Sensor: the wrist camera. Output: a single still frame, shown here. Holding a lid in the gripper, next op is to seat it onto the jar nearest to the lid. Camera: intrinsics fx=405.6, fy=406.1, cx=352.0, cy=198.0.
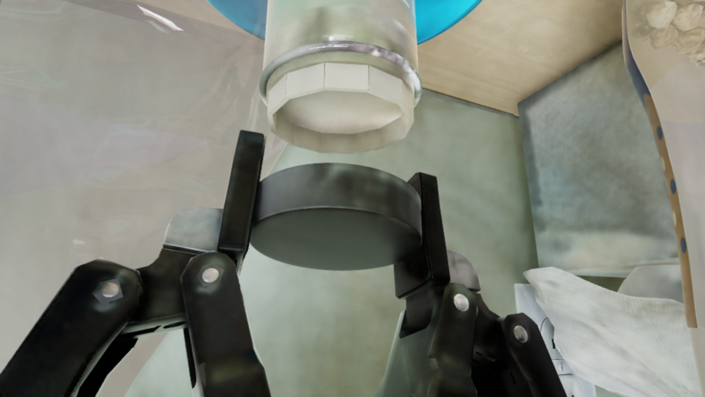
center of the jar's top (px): (340, 126)
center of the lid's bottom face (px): (336, 206)
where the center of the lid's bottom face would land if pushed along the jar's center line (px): (337, 134)
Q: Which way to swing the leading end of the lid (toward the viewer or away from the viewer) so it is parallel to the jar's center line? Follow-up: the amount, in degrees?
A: toward, 11°
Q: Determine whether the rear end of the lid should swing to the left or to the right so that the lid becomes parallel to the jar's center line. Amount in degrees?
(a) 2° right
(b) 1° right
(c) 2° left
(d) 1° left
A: a
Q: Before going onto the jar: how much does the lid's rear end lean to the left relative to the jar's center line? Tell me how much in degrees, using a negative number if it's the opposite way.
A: 2
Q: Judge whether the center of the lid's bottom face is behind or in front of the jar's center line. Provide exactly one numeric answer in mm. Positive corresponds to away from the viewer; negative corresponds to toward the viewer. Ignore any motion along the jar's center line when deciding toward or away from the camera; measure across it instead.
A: 5.9
